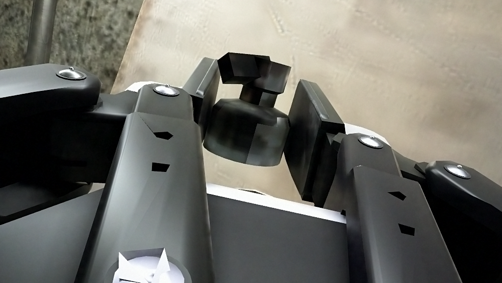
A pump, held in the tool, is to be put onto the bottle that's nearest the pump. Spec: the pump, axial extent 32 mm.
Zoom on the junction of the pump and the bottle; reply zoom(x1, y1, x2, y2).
zoom(90, 20, 340, 270)
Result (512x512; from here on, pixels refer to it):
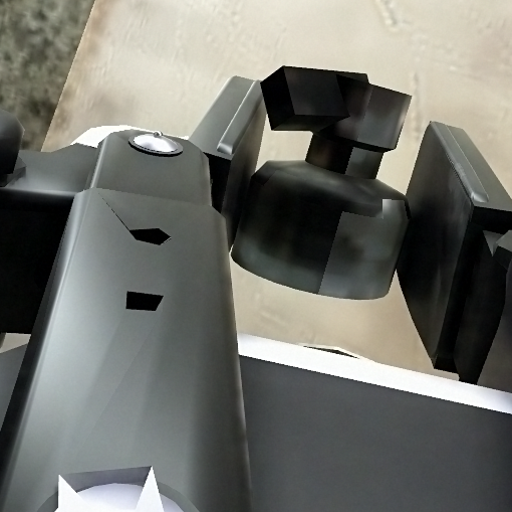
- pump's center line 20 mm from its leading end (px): [346, 150]
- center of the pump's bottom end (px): [309, 274]
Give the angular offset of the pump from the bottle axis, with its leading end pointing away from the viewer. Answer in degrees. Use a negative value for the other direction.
-1
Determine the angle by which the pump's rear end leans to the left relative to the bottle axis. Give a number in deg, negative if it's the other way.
0
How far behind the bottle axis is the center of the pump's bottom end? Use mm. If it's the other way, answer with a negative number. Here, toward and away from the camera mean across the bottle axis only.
0.0
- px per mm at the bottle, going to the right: 6.3
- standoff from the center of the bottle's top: 13.0 mm
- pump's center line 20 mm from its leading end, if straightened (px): [345, 149]
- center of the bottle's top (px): [341, 368]
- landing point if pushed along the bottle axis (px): [287, 352]
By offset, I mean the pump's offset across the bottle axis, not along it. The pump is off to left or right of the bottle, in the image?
Left
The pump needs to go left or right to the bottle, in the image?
Right
